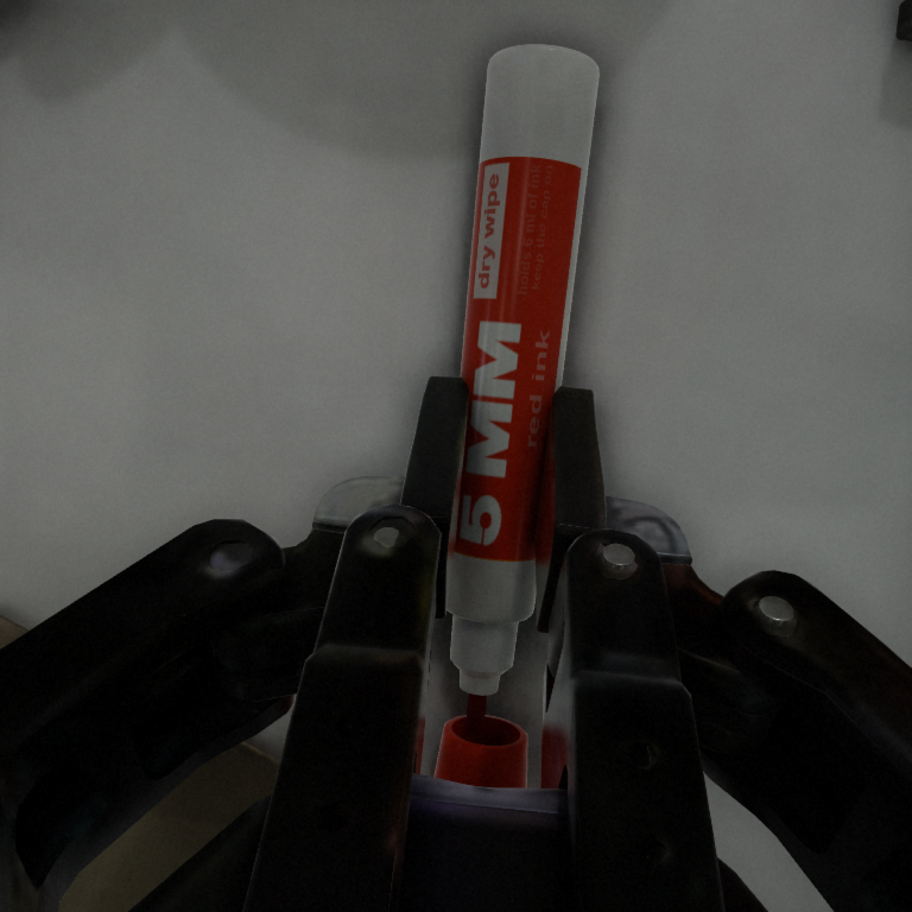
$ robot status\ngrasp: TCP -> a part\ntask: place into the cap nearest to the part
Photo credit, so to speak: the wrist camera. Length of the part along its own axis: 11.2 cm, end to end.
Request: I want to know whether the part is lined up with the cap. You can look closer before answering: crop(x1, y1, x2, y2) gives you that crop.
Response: crop(320, 540, 590, 810)
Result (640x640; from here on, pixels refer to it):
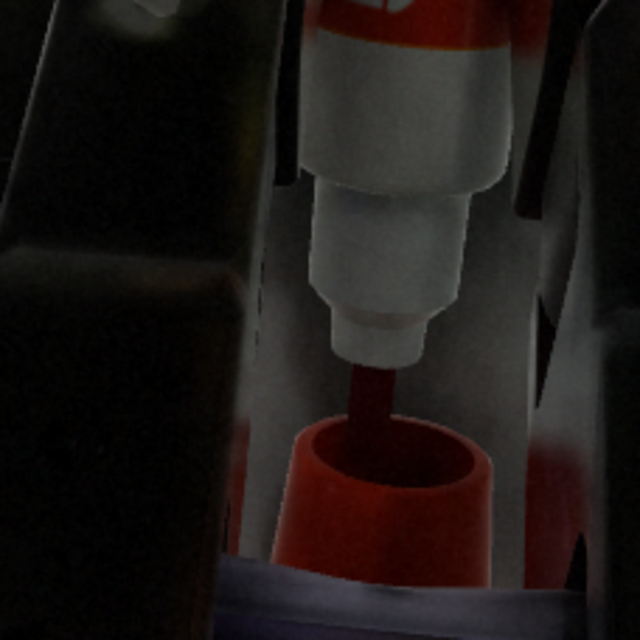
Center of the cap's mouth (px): (393, 452)
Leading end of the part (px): (367, 427)
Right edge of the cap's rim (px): (474, 462)
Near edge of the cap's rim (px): (390, 486)
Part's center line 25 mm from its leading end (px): (402, 101)
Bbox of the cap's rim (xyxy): [312, 419, 473, 488]
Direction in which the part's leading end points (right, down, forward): [-0.10, 0.99, 0.11]
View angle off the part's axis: 66 deg
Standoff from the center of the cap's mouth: 1.0 mm
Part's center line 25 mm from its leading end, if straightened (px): (402, 98)
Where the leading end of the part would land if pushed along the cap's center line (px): (366, 440)
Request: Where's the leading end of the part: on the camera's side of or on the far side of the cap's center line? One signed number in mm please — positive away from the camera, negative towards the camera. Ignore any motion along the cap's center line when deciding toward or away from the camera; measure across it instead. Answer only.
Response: 1.6
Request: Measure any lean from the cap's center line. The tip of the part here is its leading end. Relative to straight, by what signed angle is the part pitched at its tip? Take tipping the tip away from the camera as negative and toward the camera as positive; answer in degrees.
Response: -2°
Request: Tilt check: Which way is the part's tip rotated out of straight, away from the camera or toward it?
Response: The tip is rotated 2° away from the camera.
